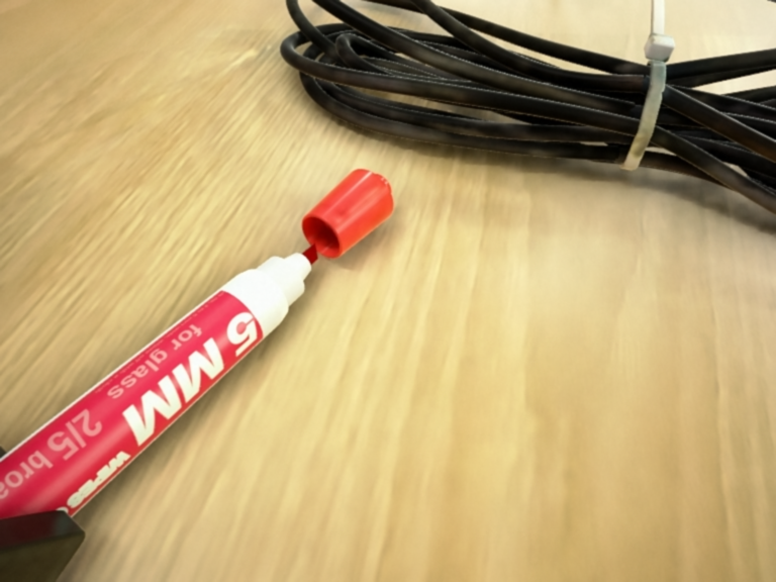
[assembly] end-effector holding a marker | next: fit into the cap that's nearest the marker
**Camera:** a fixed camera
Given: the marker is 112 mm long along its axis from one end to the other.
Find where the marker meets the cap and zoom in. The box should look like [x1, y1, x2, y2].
[230, 180, 370, 320]
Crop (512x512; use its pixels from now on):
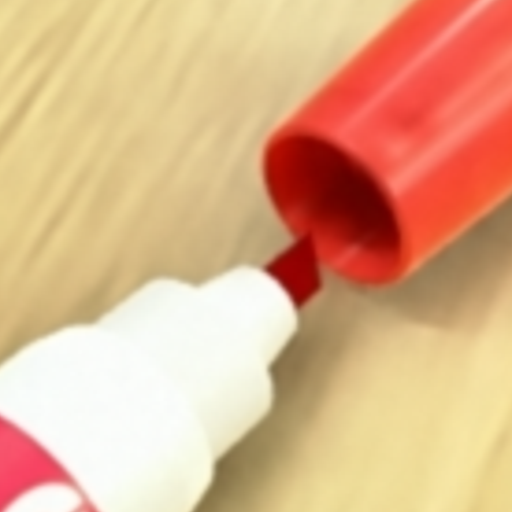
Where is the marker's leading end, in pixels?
[312, 246]
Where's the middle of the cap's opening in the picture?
[333, 208]
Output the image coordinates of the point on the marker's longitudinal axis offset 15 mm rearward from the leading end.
[179, 358]
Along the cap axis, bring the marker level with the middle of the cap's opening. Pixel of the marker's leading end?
[333, 229]
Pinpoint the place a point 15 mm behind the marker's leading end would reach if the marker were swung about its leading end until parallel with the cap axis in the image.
[179, 360]
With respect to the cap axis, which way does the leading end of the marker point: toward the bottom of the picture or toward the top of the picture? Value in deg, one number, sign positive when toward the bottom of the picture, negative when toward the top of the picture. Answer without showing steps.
0
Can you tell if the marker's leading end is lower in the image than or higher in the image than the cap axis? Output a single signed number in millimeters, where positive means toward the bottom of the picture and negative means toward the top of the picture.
1
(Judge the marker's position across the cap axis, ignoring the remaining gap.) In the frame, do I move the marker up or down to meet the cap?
up
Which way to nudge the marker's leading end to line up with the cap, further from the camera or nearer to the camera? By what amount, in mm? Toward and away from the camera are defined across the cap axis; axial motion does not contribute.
Nearer, 2 mm
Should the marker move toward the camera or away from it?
toward
